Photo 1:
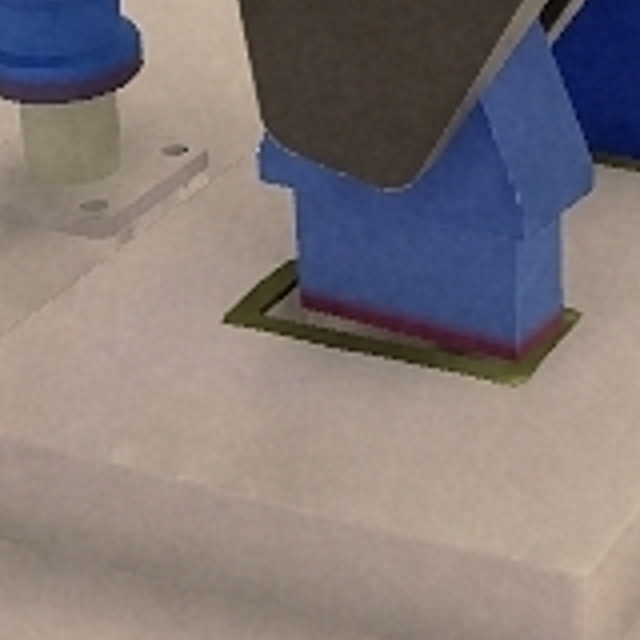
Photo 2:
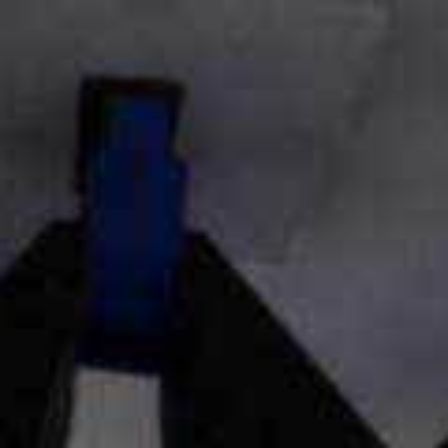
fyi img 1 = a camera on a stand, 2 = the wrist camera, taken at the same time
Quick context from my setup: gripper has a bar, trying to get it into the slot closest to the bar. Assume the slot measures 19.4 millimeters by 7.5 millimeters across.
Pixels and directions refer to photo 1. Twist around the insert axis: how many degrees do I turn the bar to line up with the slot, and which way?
5°, counterclockwise
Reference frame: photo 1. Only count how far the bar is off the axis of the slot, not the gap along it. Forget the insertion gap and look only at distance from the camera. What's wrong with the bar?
Too close to the camera.
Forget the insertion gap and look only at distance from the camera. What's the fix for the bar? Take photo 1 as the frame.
Move it away from the camera.
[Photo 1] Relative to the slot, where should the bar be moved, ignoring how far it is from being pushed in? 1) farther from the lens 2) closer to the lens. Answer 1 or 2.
1
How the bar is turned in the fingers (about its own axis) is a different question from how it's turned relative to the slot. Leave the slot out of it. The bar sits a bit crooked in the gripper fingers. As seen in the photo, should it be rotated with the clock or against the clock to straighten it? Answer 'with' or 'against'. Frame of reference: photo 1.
against
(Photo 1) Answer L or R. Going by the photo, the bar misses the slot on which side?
R
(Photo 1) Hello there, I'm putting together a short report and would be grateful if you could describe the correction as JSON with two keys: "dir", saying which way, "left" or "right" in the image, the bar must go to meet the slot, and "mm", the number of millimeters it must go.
{"dir": "left", "mm": 2.3}
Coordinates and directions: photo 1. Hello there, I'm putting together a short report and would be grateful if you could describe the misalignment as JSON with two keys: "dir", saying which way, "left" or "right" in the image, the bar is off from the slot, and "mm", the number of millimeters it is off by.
{"dir": "right", "mm": 2.3}
